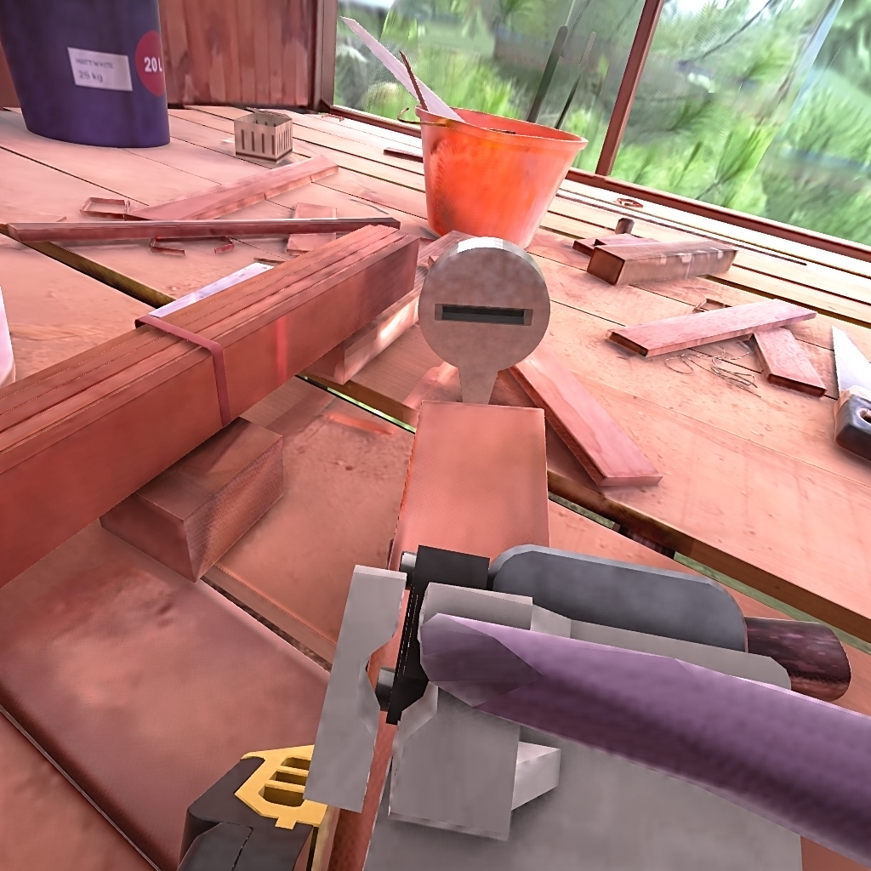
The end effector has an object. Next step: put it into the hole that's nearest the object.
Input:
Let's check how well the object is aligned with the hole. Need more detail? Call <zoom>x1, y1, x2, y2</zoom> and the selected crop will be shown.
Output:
<zoom>330, 240, 680, 590</zoom>
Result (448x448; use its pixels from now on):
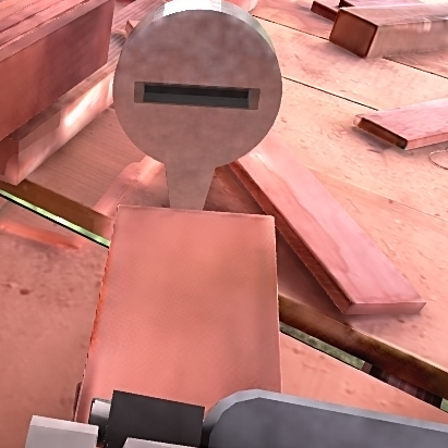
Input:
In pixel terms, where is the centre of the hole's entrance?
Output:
(196, 95)
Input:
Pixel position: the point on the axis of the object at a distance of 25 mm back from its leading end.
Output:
(192, 255)
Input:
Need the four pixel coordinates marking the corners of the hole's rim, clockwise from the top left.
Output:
(142, 83), (251, 89), (249, 108), (142, 101)
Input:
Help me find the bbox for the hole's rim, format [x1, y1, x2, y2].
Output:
[142, 83, 251, 108]
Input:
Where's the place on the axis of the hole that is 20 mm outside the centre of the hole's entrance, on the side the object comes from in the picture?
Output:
(196, 108)
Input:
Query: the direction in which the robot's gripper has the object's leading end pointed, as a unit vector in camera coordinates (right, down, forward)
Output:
[0.10, -0.65, 0.75]
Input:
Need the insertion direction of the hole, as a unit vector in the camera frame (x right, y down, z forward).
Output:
[0.08, -0.58, 0.81]
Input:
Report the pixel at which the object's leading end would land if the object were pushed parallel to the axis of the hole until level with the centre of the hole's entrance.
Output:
(197, 80)
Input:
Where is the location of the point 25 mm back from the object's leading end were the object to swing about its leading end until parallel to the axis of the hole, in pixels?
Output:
(193, 251)
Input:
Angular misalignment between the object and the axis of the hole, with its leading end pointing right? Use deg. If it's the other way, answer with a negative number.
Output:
1
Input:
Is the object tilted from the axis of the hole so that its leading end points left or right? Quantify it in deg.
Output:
1° right
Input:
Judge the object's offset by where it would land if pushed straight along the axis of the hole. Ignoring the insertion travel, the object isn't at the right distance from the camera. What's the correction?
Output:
Move it farther from the camera.
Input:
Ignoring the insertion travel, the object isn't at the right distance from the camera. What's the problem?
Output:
It's too close to the camera.
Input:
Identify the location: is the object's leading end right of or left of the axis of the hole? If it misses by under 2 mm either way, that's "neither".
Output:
neither
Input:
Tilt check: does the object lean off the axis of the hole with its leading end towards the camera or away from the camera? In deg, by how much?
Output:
5° towards
